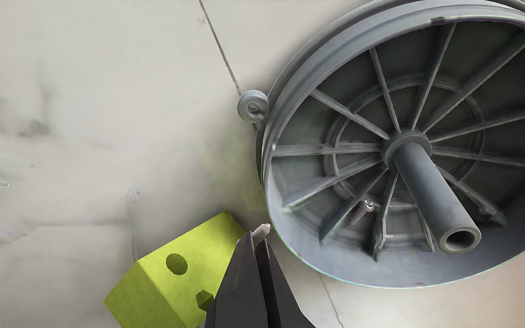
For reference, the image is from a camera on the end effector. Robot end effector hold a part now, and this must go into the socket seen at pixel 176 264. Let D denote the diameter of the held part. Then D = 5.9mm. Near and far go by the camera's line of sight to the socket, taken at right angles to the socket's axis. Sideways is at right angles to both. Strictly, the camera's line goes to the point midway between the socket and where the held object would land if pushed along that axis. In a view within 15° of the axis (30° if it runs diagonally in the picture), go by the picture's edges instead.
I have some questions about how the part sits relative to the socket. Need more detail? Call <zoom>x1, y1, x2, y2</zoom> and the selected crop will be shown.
<zoom>120, 158, 290, 328</zoom>
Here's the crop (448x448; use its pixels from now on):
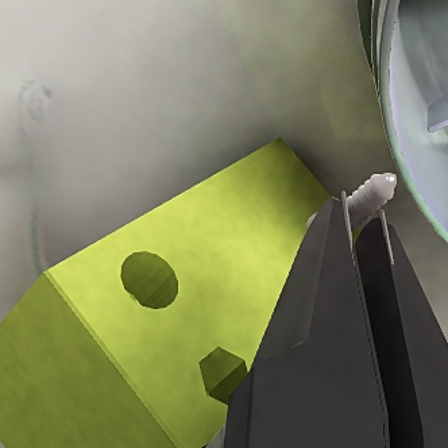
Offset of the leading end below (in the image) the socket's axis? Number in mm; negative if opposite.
11.8
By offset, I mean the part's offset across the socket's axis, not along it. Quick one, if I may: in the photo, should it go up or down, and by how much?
Up, 11.8 mm
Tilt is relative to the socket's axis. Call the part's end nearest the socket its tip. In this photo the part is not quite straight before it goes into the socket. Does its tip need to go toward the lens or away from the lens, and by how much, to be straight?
Toward the lens, 4°
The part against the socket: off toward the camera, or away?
away
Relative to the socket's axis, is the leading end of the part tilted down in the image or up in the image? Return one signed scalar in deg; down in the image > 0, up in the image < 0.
-1
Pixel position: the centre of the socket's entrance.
(149, 279)
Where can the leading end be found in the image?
(321, 239)
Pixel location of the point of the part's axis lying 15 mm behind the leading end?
(394, 175)
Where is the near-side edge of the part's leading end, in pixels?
(310, 252)
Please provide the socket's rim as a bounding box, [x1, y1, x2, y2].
[120, 251, 178, 309]
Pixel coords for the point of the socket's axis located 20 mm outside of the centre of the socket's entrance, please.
(230, 194)
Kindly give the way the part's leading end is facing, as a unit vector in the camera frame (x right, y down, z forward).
[-0.59, 0.61, 0.53]
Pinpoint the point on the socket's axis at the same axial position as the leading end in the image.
(241, 183)
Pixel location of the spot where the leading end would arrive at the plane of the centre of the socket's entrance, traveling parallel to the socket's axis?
(225, 329)
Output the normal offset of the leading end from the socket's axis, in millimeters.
12.3 mm
